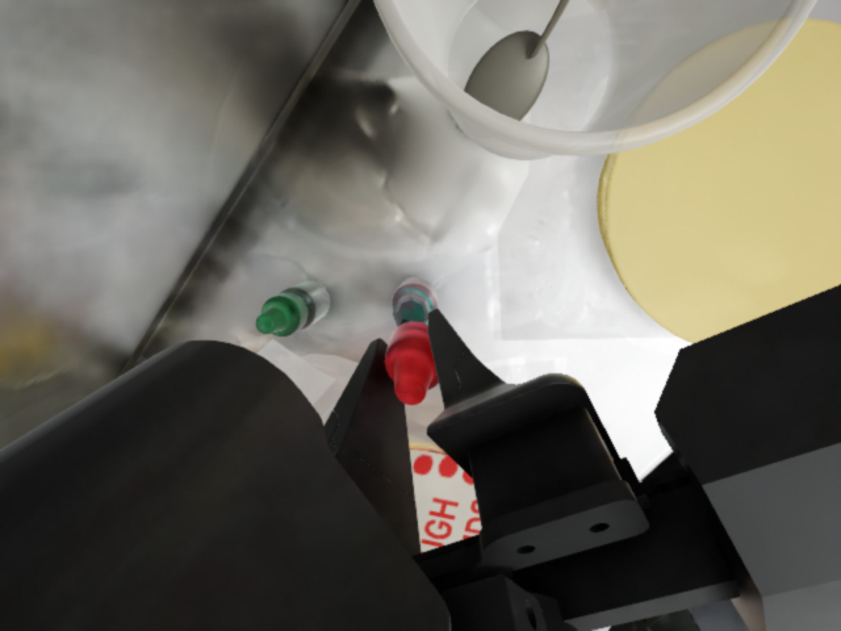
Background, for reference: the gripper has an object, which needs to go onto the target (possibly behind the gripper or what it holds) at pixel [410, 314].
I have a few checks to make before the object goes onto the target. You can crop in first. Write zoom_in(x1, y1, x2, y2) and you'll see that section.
zoom_in(390, 250, 540, 400)
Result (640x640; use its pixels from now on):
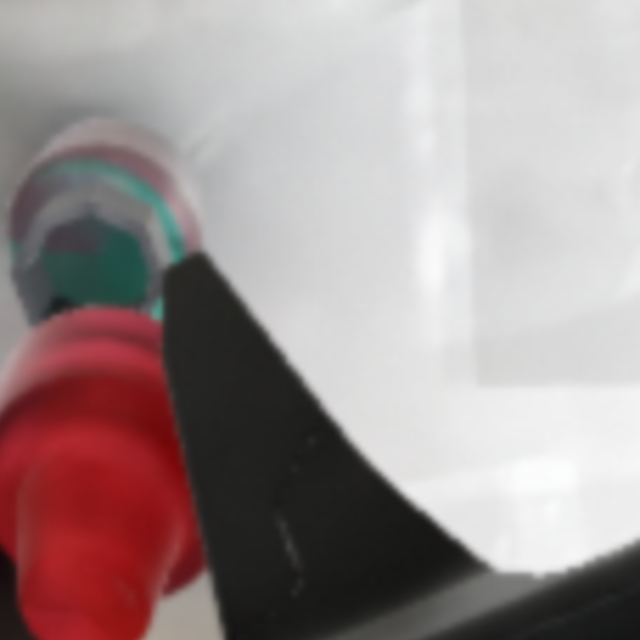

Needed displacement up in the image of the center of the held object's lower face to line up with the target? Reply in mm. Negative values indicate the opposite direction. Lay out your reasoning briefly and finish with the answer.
Leading end at (117, 413), target at (87, 278)
Gap along the axis ≈ 34.7 mm
Pushed straight on, it lands at (145, 321)
Its miss has a component of 42.2 px down in the image
Scale that way ≈ 9.0 px/mm
Offset = 42.2 / 9.0 = 4.7 mm
Answer: 4.7

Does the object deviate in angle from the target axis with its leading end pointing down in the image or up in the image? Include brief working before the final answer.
Leading end at (117, 413)
30 mm back along its center line: (74, 593)
If it were straight, that would be at (80, 534)
The difference has a component of 61.8 px down in the image
At about 13.16 px/mm, that's 61.8 / 13.16 = 4.7 mm
Its rear end leans asin(4.7 / 30) = 9° that way, so its leading end points up in the image
Answer: Up

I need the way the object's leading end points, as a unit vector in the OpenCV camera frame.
[0.10, -0.36, 0.93]

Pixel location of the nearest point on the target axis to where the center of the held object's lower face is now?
(46, 360)

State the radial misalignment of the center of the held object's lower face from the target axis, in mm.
7.8
